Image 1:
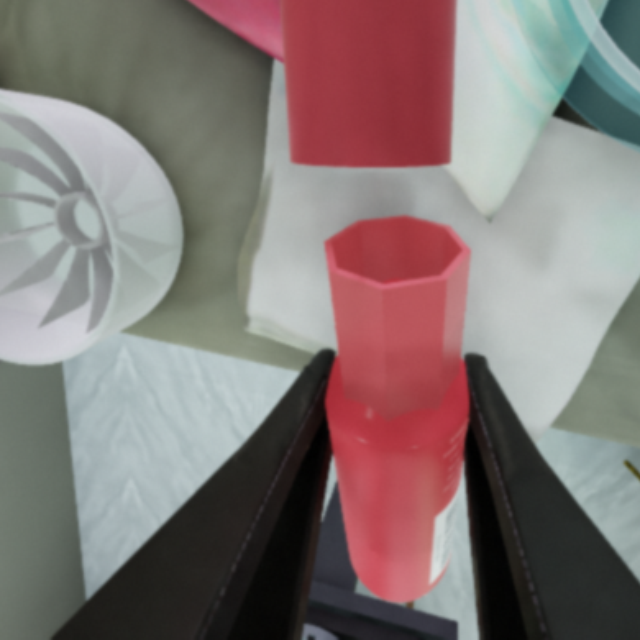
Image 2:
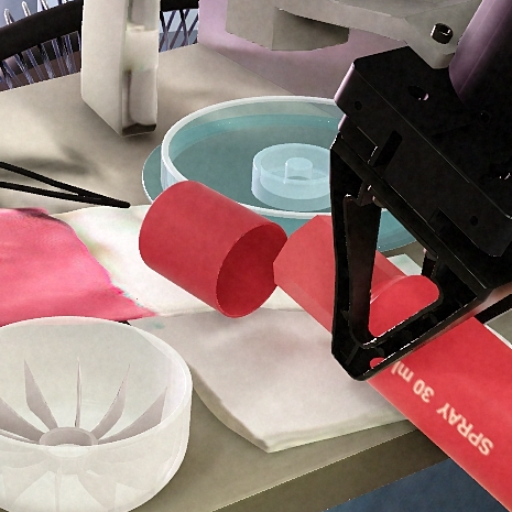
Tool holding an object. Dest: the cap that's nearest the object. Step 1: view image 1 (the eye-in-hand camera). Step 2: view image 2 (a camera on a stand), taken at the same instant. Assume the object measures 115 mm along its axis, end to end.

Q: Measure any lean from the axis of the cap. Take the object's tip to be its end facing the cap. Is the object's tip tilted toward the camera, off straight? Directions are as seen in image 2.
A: Yes.
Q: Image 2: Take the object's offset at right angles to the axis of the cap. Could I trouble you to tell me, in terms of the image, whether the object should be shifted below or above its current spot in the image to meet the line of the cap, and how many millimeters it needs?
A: Below, 14 mm
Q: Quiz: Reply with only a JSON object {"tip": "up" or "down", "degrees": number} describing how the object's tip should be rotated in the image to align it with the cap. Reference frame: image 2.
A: {"tip": "down", "degrees": 10.8}
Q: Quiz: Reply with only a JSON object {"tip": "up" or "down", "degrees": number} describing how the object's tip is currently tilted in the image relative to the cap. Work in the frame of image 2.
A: {"tip": "up", "degrees": 10.8}
